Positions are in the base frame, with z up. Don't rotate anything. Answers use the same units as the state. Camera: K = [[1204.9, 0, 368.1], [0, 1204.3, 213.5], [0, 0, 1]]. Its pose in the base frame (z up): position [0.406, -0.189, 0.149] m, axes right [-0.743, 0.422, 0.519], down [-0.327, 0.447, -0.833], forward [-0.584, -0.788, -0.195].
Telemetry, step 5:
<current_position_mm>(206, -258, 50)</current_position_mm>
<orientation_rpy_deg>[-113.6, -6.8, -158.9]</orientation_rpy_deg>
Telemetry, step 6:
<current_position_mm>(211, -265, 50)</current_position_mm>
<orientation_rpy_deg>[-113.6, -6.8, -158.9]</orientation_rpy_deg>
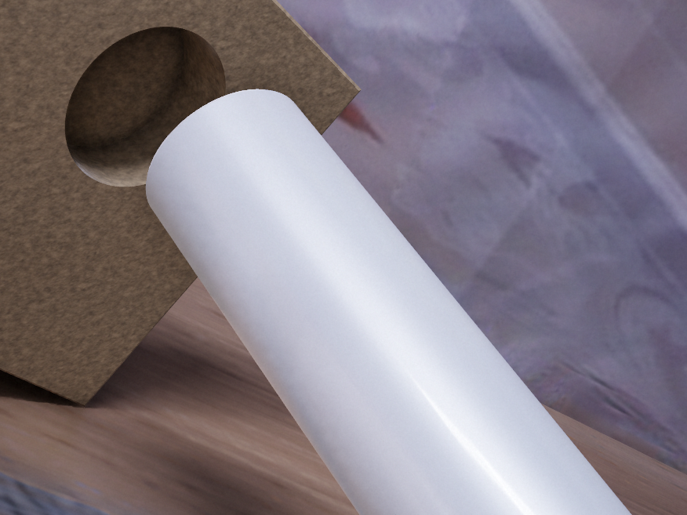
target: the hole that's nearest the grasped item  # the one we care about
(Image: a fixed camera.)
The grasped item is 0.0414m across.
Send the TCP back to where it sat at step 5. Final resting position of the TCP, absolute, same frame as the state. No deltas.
(206, -258, 50)
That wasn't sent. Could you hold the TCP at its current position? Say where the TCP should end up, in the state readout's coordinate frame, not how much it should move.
(211, -265, 50)
